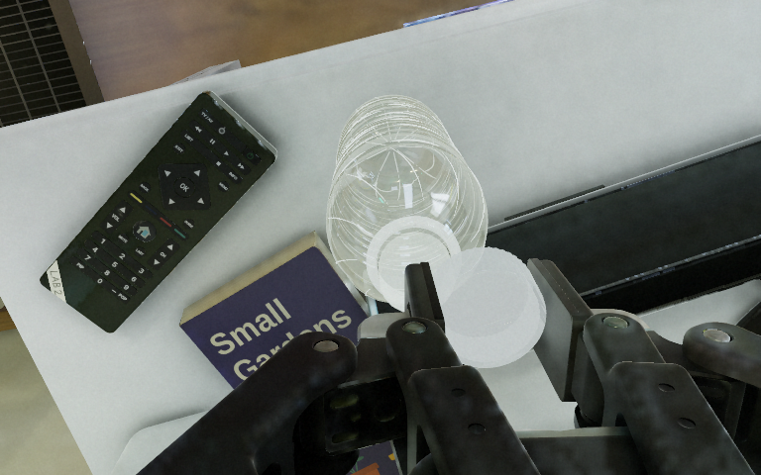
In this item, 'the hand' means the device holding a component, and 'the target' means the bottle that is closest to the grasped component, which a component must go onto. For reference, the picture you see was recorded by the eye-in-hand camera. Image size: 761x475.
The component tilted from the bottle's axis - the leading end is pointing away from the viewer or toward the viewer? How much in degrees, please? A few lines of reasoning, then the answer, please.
If it were straight, the component would be seen about 29° from end-on
It's seen about 30° from end-on
Its tail end leans 30 - 29 = 1° away from the viewer, so its leading end points toward the viewer
Answer: toward, 1 degree
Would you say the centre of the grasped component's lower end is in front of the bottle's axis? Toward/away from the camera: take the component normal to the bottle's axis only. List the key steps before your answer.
Leading end at [480, 296], bottle at [417, 280]
Gap along the axis ≈ 26.5 mm
Pushed straight on, it lands at [465, 257]
Its miss has a component of 9.5 px toward the viewer
Scale that way ≈ 2.92 px/mm
Offset = 9.5 / 2.92 = 3.3 mm
Answer: yes
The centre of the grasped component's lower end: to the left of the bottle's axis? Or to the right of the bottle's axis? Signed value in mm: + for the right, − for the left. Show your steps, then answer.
Leading end at [480, 296], bottle at [417, 280]
Gap along the axis ≈ 26.5 mm
Pushed straight on, it lands at [465, 257]
Its miss has a component of 52.5 px to the right
Scale that way ≈ 3.23 px/mm
Offset = 52.5 / 3.23 = 16.3 mm
Answer: 16.3
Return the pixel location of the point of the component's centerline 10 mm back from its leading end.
[487, 314]
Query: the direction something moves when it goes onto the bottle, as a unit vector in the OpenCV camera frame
[-0.02, -0.36, 0.93]
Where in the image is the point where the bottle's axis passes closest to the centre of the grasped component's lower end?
[425, 322]
